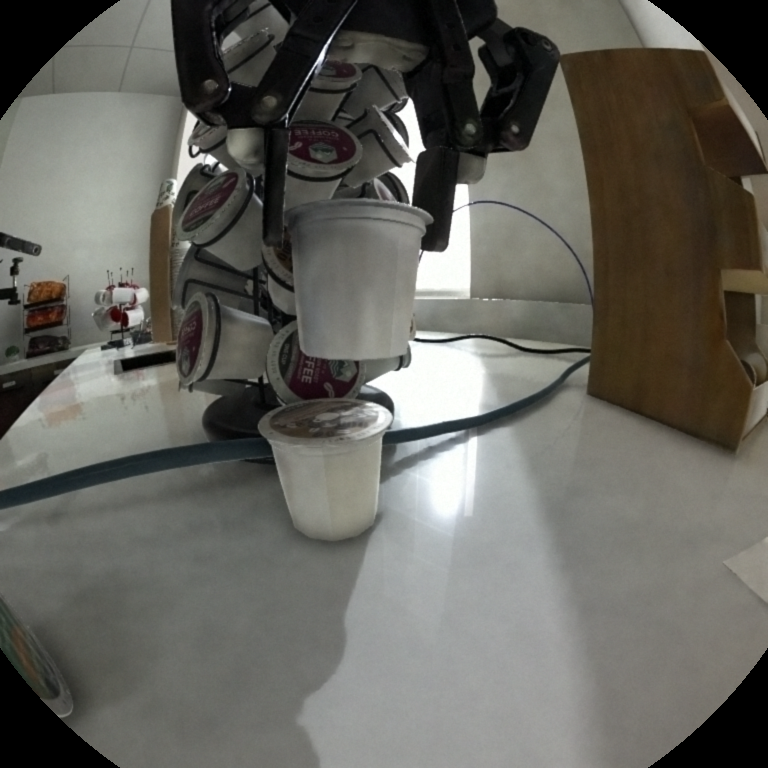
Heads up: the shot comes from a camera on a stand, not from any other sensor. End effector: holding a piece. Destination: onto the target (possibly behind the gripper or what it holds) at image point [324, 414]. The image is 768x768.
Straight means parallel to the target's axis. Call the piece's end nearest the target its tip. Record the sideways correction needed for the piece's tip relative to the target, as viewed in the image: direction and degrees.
Right, 2°

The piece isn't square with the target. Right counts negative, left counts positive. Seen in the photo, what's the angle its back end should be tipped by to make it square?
2°

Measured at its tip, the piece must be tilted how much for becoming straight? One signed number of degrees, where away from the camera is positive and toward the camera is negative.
-2°

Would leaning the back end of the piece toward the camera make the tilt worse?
Yes

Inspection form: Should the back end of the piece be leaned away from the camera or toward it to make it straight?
The back end should be leaned 2° away from the camera.

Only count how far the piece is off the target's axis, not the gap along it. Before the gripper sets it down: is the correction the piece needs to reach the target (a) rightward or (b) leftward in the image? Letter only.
b

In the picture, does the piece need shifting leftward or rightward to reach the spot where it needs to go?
It needs shifting leftward.

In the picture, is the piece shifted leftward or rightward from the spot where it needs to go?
It's shifted rightward.

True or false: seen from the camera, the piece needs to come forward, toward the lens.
False

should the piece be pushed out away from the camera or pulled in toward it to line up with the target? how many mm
pushed out away from the camera, 4.7 mm
